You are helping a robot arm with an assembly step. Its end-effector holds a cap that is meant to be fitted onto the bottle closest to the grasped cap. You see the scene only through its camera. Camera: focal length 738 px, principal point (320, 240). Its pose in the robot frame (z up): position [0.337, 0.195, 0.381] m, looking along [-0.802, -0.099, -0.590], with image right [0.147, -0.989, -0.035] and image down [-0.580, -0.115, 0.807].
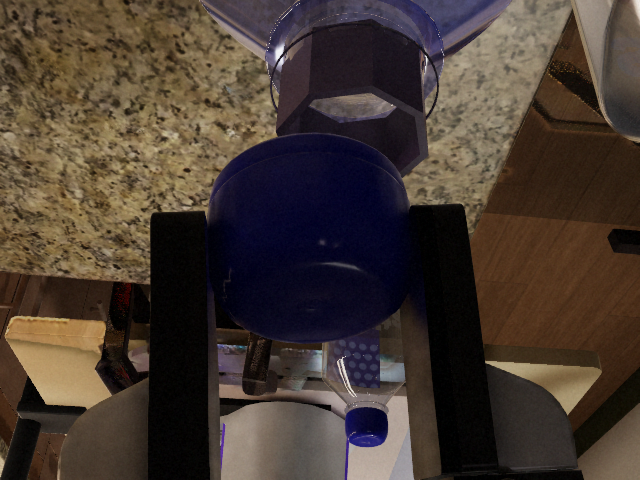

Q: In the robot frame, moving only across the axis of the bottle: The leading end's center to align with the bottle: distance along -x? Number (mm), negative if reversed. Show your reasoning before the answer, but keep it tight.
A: Move right ≈ 7.3 mm, along [0.14, -0.99, 0.00]
Move farther from the camera ≈ 0.0 mm, along [-0.99, -0.14, 0.00]
x: 7.3 × 0.14 + 0.0 × -0.99 = 1.0 mm
So: -1.0

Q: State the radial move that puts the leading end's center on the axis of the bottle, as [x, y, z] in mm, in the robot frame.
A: [1.0, -7.2, 0.0]

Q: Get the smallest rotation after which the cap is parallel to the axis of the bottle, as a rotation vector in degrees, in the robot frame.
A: [-6, 0, 0]

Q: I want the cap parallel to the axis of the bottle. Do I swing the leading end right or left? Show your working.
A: Leading end at (307, 195)
20 mm back along its center line: (314, 302)
If it were straight, that would be at (301, 301)
The difference has a component of 13.5 px right
At about 6.86 px/mm, that's 13.5 / 6.86 = 2.0 mm
Its back end leans asin(2.0 / 20) = 6° that way, so its leading end points left
So: Right

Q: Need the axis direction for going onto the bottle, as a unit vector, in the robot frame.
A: [0.00, 0.00, -1.00]
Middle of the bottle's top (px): (353, 143)
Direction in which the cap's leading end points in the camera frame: [-0.06, -0.81, 0.58]
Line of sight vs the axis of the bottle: 46°

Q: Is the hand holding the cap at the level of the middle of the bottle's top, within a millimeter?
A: No
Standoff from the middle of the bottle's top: 11.8 mm
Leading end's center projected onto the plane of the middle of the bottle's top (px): (310, 142)
